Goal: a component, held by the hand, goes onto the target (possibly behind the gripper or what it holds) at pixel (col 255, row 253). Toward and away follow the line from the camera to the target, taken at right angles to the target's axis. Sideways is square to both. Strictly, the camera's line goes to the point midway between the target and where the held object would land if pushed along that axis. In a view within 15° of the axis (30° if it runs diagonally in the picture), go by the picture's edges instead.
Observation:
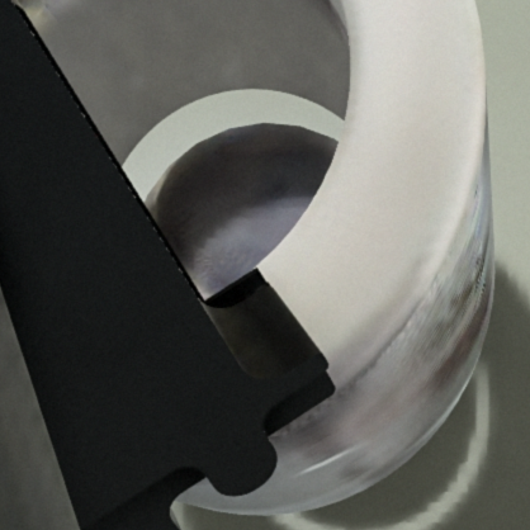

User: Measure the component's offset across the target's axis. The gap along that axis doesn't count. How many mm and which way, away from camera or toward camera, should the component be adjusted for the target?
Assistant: 2 mm toward the camera.
